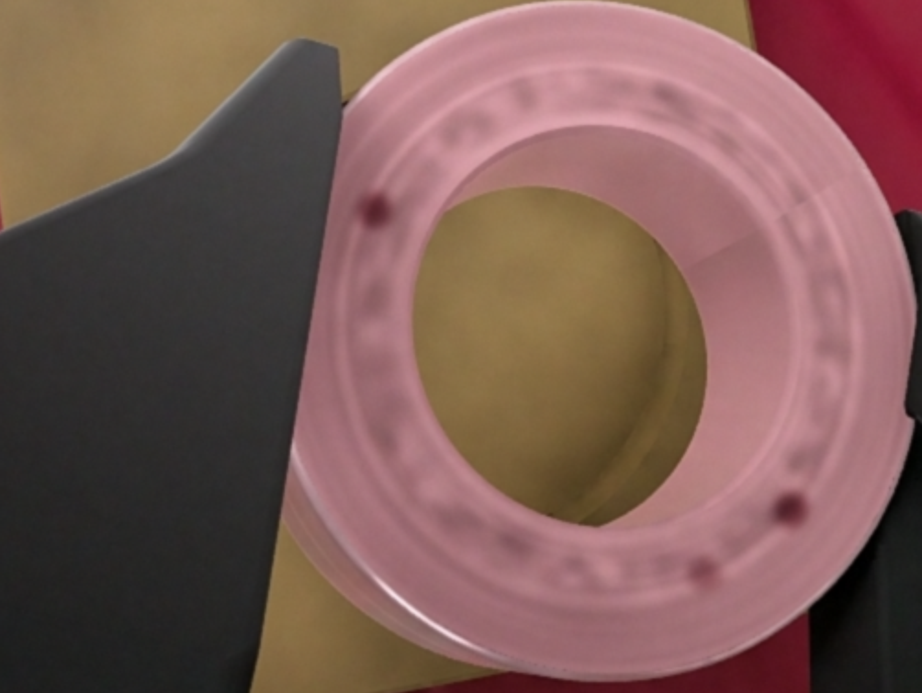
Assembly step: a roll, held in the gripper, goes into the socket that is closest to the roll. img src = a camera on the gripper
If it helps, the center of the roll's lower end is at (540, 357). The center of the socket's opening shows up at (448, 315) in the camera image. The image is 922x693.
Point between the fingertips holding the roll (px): (591, 203)
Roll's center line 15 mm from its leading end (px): (601, 327)
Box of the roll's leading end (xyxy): [238, 68, 819, 670]
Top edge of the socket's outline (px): (449, 71)
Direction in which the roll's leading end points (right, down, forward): [-0.24, 0.25, 0.94]

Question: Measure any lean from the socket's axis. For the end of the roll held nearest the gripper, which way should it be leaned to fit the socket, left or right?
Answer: left

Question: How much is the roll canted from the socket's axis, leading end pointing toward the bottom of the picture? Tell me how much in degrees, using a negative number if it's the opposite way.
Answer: 10

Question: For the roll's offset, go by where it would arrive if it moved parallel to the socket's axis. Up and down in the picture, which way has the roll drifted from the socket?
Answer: Down
